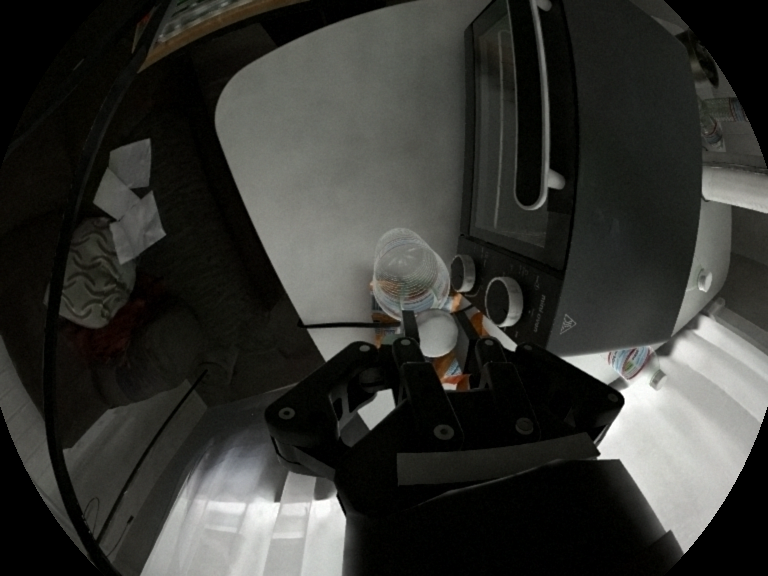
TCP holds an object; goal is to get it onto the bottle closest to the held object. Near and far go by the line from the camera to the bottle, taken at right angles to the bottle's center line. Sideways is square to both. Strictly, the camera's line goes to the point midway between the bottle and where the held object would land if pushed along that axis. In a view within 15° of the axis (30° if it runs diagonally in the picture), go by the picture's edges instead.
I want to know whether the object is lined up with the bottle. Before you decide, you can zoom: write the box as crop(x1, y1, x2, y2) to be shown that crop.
crop(370, 260, 470, 360)
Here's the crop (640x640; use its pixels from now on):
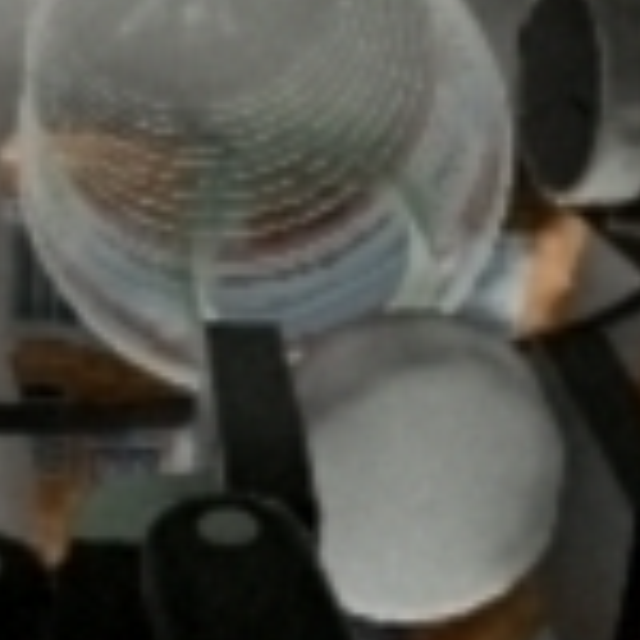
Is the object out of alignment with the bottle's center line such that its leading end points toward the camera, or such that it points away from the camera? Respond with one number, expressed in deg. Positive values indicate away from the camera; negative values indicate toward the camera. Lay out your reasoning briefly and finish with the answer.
Leading end at [404, 441]
10 mm back along its center line: [421, 494]
If it were straight, that would be at [424, 493]
The difference has a component of 0.4 px away from the camera
At about 9.61 px/mm, that's 0.4 / 9.61 = 0.0 mm
Its rear end leans asin(0.0 / 10) = 0° that way
So: 0
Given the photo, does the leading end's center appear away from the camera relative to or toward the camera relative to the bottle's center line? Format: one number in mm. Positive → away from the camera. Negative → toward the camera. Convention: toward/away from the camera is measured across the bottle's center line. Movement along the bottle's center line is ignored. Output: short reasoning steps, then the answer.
Leading end at [404, 441], bottle at [306, 260]
Gap along the axis ≈ 28.6 mm
Pushed straight on, it lands at [356, 319]
Its miss has a component of 73.3 px away from the camera
Scale that way ≈ 8.53 px/mm
Offset = 73.3 / 8.53 = 8.6 mm
So: 8.6
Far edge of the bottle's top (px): [348, 370]
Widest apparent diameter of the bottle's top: 264 px
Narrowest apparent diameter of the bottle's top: 237 px
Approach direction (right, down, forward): [-0.02, -0.32, 0.95]
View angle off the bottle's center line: 23°
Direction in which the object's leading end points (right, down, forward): [0.00, -0.34, 0.94]
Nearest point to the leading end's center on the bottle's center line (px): [347, 375]
